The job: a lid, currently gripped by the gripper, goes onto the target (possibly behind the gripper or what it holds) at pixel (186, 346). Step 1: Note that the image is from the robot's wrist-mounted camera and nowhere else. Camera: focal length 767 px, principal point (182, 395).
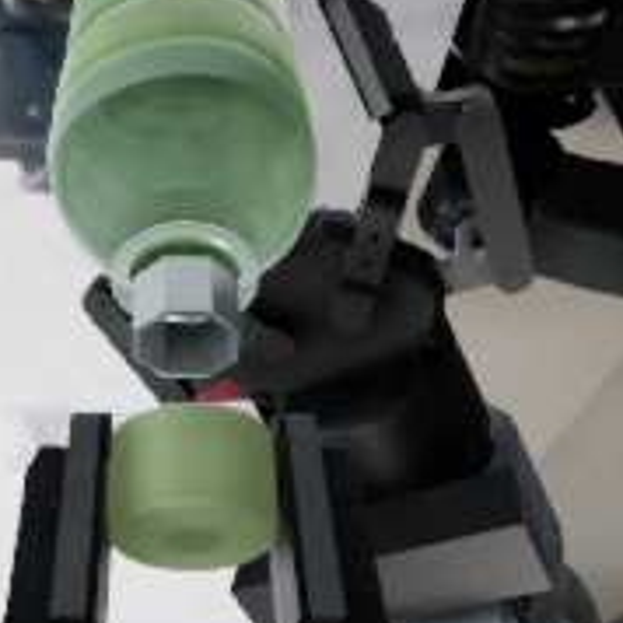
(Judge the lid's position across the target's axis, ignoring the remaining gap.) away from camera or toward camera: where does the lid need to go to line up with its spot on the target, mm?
away from camera, 7 mm
